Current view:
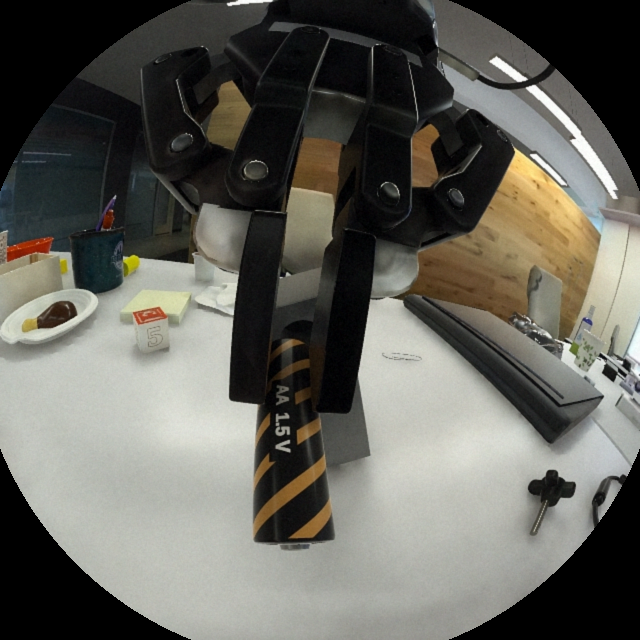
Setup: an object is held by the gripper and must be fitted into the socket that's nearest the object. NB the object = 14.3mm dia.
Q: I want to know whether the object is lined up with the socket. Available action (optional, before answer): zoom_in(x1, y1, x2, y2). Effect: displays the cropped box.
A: zoom_in(150, 240, 470, 560)
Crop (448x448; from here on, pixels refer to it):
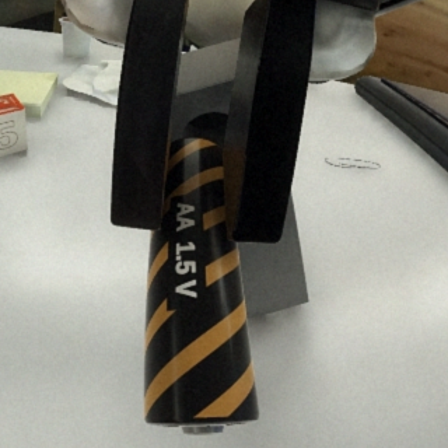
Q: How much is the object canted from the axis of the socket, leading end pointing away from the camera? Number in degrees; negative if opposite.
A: -10
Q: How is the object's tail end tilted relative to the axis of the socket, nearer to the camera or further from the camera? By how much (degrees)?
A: 10° further
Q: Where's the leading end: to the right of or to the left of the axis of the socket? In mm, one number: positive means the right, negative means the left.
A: -5.1
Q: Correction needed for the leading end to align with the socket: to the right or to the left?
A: Right
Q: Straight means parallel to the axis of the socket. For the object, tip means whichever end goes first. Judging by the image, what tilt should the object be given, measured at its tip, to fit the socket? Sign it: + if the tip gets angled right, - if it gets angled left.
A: -3°
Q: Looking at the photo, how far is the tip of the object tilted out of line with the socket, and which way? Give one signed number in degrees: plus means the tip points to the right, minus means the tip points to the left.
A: 3°
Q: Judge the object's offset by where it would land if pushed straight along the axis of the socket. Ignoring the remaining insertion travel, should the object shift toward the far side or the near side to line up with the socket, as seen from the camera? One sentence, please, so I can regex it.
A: It should shift toward the far side.
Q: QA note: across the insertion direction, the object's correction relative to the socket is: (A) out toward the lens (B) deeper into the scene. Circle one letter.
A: B
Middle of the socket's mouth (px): x=213, y=142
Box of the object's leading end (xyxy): [158, 135, 227, 185]
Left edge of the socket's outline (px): x=180, y=145
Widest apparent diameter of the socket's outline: 65 px
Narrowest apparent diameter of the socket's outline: 56 px
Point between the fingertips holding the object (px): x=193, y=216
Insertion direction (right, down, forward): [-0.15, -0.42, 0.90]
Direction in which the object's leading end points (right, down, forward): [-0.10, -0.58, 0.81]
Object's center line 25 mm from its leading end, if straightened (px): x=199, y=255
